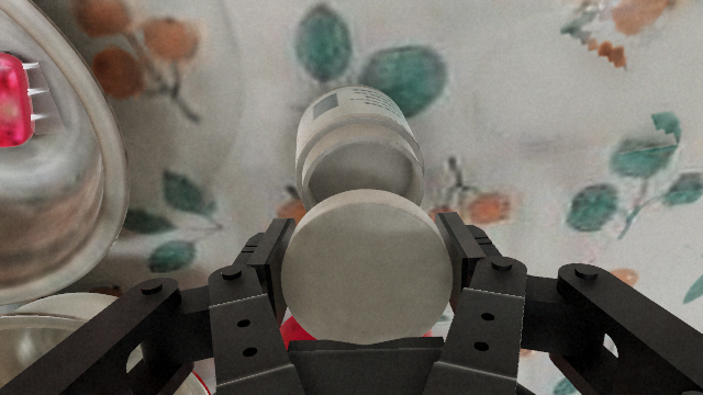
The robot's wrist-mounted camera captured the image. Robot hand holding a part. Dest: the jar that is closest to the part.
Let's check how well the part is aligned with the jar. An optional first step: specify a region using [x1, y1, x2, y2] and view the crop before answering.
[190, 100, 470, 380]
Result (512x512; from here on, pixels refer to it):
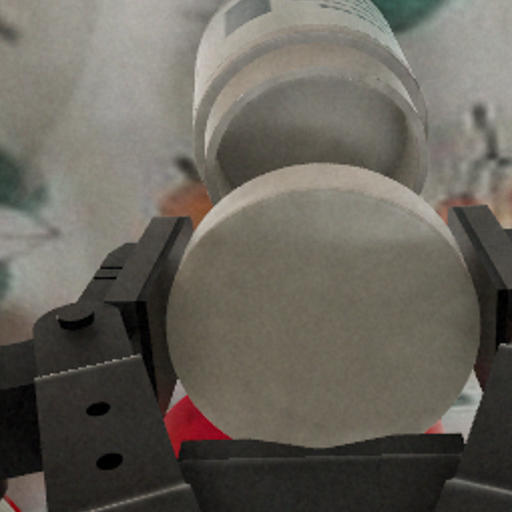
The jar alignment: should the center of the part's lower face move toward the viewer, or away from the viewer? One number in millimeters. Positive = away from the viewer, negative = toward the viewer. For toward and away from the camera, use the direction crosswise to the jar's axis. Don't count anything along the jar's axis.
-13.0
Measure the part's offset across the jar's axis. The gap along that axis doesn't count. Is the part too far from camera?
Yes
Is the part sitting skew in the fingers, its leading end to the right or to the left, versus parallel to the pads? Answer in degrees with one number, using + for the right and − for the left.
0
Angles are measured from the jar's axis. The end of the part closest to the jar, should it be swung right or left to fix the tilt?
It should be swung left.
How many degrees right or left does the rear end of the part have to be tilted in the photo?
4° right.
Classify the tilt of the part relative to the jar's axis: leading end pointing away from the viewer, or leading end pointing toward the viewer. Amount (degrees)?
13° away
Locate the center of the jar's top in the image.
(317,170)
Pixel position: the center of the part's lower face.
(322,300)
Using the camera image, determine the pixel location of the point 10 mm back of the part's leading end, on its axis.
(322,329)
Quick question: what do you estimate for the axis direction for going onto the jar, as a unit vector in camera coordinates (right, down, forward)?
[-0.08, -0.52, 0.85]
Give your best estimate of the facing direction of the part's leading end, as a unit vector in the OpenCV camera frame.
[0.03, -0.33, 0.94]
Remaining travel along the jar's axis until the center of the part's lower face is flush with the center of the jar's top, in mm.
22.0 mm
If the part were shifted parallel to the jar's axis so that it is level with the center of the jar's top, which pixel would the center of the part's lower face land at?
(309,229)
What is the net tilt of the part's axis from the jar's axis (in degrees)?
14
